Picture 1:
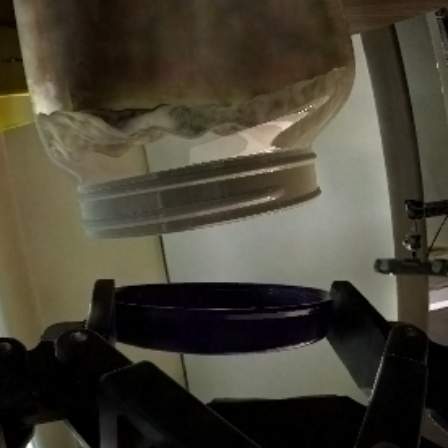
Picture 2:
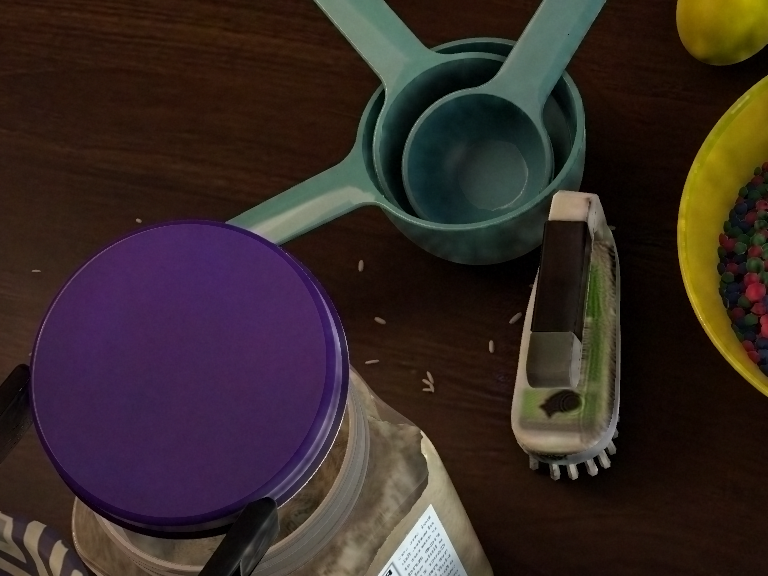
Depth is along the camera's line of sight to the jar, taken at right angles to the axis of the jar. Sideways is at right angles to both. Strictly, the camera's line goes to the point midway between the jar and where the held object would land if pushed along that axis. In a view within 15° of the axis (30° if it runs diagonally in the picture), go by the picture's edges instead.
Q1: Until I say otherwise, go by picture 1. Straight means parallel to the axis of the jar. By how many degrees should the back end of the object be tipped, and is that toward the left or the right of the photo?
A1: 9°, toward the right.

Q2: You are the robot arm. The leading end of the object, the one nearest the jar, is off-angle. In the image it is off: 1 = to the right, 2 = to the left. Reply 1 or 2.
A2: 1

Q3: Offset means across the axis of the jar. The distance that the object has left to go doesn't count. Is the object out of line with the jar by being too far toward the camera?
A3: No

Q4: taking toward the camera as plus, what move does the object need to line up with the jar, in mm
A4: +4.3 mm

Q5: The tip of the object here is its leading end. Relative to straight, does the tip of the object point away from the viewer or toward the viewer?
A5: away
